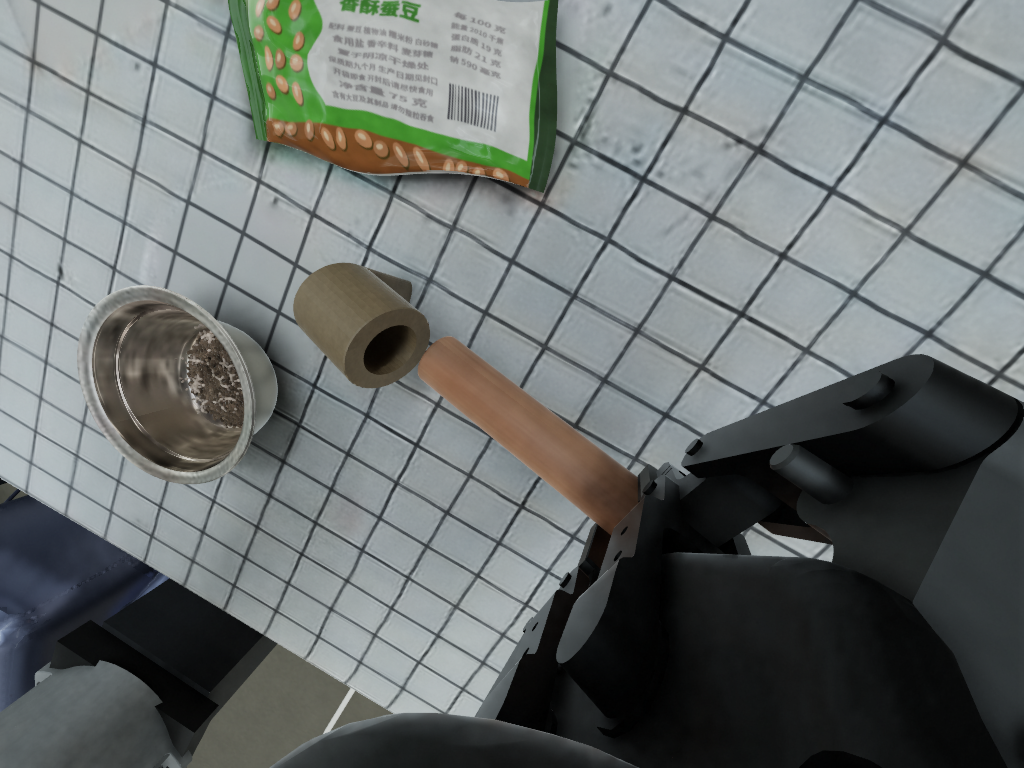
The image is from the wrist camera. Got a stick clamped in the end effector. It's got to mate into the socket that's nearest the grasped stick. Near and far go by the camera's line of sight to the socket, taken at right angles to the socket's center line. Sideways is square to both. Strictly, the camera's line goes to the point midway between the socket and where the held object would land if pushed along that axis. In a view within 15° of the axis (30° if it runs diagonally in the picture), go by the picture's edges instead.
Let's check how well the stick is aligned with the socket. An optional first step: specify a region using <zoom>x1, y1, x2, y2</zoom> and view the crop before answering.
<zoom>310, 260, 640, 590</zoom>
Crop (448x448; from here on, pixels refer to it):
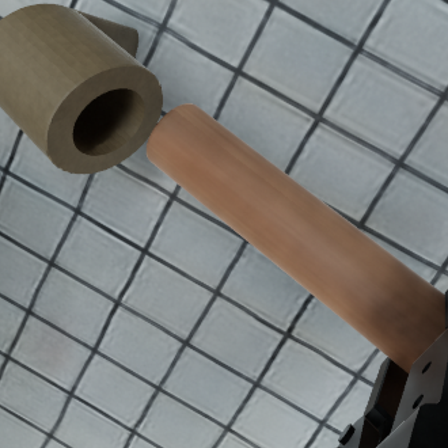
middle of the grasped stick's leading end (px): [170, 130]
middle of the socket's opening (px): [111, 123]
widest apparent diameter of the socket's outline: 82 px
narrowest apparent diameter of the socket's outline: 54 px
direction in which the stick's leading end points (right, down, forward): [-0.78, -0.60, 0.19]
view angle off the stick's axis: 65°
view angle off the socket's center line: 51°
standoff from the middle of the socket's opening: 0.0178 m
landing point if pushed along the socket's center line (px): [140, 104]

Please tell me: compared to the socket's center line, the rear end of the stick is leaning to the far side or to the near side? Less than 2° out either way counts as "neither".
far side

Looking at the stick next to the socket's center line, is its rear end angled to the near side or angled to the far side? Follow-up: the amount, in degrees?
far side, 8°

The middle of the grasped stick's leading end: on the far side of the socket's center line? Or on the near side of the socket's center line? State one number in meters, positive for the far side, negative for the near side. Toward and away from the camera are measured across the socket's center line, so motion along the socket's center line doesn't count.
0.0040
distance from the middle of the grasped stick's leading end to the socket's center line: 0.0131 m
